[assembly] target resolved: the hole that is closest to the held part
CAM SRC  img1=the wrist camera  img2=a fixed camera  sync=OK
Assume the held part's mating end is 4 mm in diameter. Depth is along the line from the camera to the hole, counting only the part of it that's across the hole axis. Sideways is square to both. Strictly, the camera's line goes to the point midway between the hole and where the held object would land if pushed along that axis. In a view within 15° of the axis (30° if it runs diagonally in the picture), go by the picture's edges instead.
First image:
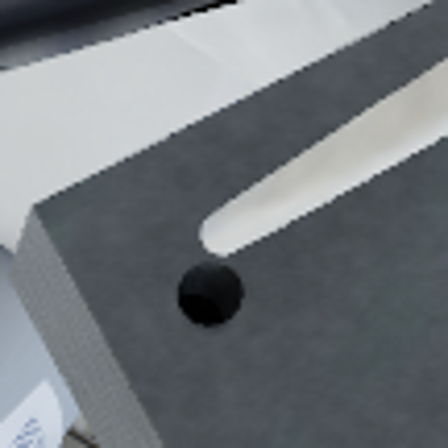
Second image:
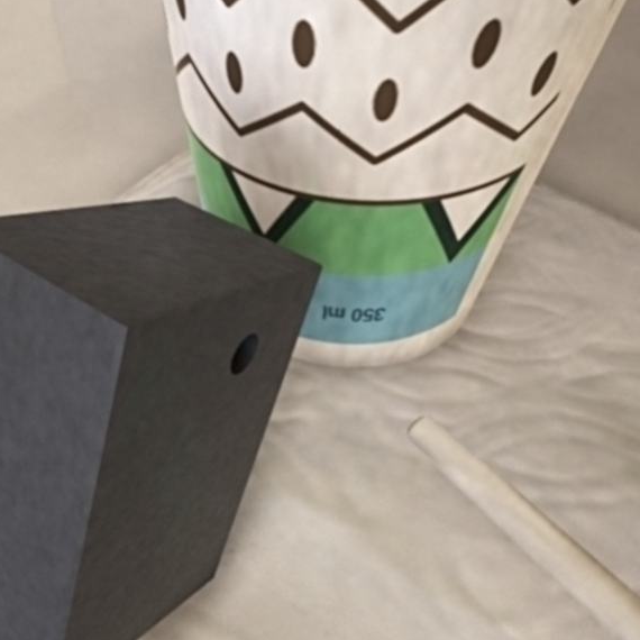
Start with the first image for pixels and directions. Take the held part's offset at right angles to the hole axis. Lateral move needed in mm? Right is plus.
1.9 mm
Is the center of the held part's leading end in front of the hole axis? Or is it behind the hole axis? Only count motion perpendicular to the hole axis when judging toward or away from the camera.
In front
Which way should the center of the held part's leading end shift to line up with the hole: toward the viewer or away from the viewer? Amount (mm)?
1.7 mm away
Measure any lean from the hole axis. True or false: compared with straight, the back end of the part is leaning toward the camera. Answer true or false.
false
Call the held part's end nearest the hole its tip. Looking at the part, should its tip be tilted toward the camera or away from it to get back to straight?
away
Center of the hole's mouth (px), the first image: (210, 294)
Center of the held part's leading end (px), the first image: (218, 235)
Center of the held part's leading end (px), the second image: (414, 423)
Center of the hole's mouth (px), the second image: (244, 354)
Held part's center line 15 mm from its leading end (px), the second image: (522, 521)
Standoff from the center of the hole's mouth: 22.7 mm
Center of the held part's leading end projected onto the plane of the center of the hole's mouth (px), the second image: (252, 336)
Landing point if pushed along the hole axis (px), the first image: (182, 300)
